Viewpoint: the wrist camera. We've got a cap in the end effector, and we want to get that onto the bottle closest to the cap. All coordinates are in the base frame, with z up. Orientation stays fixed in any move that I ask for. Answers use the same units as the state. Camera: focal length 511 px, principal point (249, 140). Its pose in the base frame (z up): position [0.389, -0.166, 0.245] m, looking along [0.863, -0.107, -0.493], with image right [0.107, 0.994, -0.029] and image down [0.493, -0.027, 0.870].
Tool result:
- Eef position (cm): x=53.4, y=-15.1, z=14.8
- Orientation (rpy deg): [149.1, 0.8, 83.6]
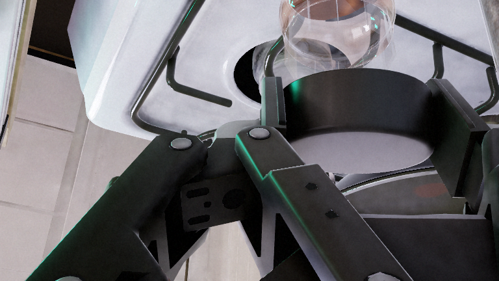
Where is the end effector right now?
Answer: x=53.4, y=-15.1, z=14.8
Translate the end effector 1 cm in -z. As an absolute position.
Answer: x=53.4, y=-15.1, z=13.8
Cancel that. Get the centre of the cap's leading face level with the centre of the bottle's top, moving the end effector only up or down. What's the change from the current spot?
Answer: x=0.0, y=0.0, z=-3.4
